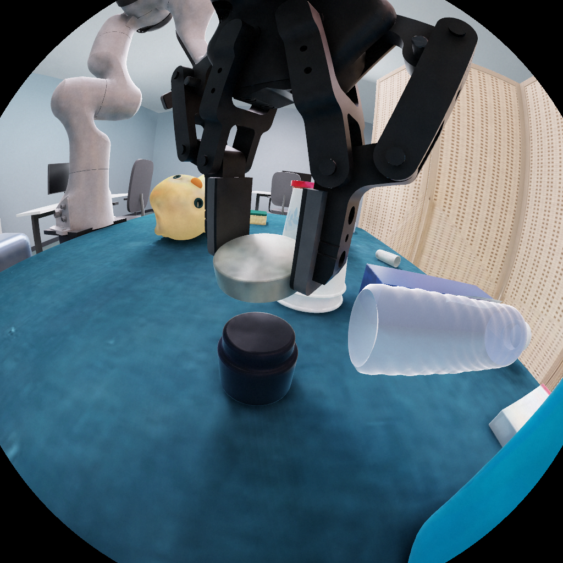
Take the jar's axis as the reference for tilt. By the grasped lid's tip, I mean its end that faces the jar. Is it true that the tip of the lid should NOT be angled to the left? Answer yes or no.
no
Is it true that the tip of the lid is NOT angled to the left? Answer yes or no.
yes
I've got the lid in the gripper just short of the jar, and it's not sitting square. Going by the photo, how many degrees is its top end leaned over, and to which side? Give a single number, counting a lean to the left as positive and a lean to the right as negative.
7°
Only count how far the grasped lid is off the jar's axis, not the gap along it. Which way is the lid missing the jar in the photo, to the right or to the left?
It's missing it to the left.
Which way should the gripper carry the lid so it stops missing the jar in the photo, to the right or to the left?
It should carry it to the right.
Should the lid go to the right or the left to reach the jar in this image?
The right
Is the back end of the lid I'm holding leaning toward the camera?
Yes.
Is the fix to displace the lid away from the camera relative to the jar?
No
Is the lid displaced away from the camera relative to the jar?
Yes
